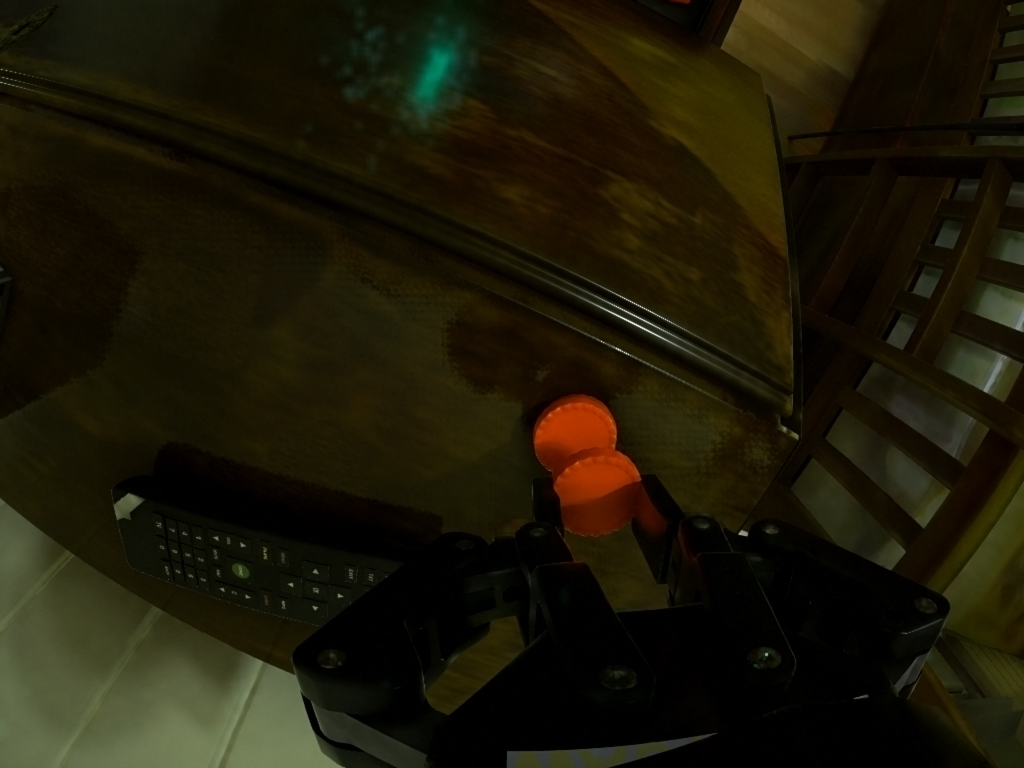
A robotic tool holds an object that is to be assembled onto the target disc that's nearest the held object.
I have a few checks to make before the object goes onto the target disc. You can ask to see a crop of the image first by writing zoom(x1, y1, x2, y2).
zoom(480, 350, 680, 550)
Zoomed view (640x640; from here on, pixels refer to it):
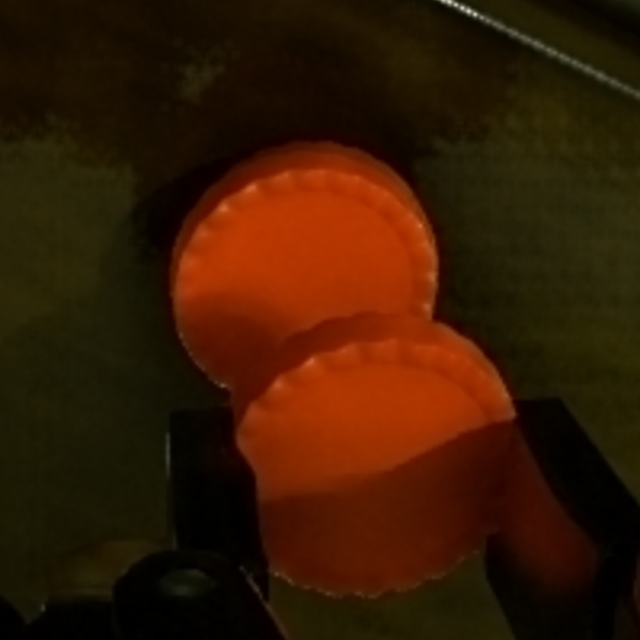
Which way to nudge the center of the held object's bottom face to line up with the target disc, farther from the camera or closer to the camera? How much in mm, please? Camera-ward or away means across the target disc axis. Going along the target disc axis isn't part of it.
Closer, 6 mm
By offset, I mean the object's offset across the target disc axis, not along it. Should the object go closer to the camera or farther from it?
Closer
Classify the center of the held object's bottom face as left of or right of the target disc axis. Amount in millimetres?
Right, 2 mm
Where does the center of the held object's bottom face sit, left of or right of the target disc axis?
Right
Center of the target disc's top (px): [306, 294]
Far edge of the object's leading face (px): [398, 554]
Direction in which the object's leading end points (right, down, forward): [0.00, -0.35, 0.94]
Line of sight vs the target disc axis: 27°
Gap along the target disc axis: 25 mm
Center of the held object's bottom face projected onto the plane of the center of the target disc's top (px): [332, 334]
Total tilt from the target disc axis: 1°
